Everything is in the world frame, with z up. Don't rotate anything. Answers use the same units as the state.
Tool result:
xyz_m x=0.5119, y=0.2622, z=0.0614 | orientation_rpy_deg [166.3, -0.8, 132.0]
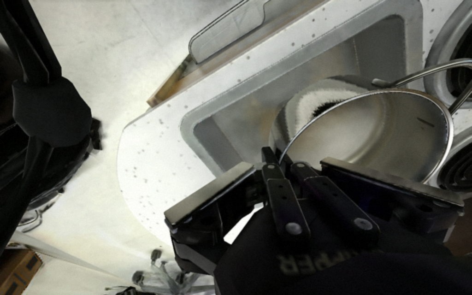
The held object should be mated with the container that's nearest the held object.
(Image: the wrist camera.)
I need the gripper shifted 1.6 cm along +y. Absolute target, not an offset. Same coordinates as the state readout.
x=0.5119, y=0.2782, z=0.0614
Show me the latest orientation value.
[166.3, -0.8, 132.0]
